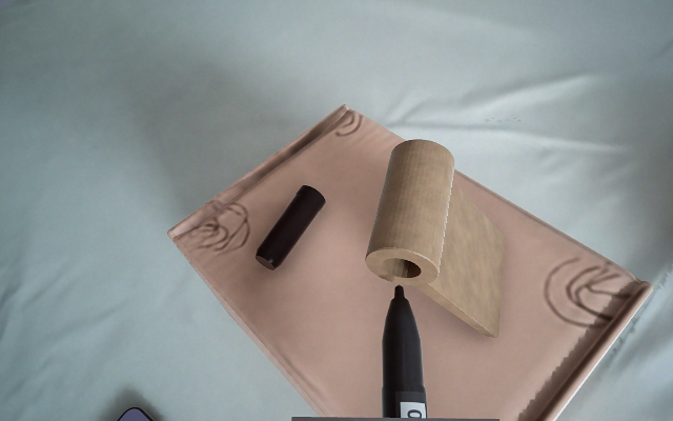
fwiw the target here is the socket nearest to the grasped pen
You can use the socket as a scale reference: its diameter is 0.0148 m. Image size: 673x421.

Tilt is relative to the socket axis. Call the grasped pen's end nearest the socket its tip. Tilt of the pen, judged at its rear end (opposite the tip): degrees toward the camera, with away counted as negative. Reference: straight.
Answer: -3°
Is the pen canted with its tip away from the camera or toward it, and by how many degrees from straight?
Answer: Tip toward the camera, 3°
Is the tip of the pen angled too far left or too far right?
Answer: Too far left
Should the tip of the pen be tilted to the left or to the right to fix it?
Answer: The tip should be tilted to the right.
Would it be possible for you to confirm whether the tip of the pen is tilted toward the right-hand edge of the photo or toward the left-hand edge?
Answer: It is tilted toward the left-hand edge.
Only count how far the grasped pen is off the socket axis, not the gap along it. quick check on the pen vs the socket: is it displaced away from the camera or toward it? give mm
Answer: away from the camera, 6.7 mm
